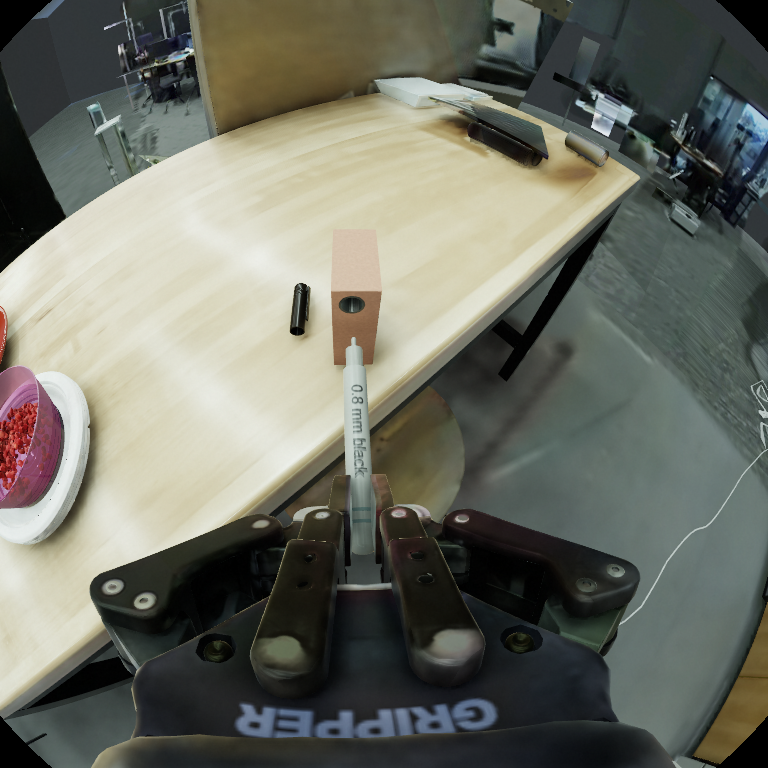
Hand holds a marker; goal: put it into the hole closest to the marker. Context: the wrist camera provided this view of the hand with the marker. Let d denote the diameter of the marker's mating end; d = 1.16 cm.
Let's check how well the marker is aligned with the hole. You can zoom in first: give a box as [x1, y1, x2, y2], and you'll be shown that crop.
[270, 240, 450, 420]
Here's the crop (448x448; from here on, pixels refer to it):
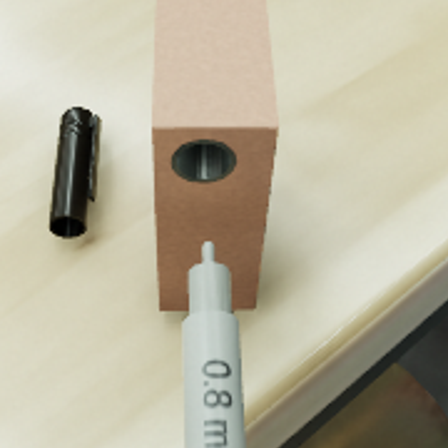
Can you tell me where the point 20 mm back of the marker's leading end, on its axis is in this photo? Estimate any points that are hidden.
(210, 322)
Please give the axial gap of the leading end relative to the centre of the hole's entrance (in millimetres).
25.1
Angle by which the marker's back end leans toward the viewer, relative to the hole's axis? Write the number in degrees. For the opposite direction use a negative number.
-0.3
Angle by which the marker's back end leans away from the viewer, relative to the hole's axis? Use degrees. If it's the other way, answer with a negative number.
0.3
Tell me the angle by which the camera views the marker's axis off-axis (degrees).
53.8
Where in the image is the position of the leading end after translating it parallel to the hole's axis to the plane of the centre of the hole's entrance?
(205, 156)
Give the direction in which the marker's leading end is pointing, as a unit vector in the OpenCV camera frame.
[-0.07, -0.88, 0.47]
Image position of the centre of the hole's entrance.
(203, 161)
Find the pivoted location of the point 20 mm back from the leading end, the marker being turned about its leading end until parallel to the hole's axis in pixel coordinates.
(211, 321)
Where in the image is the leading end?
(208, 242)
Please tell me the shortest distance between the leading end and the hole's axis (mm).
2.1
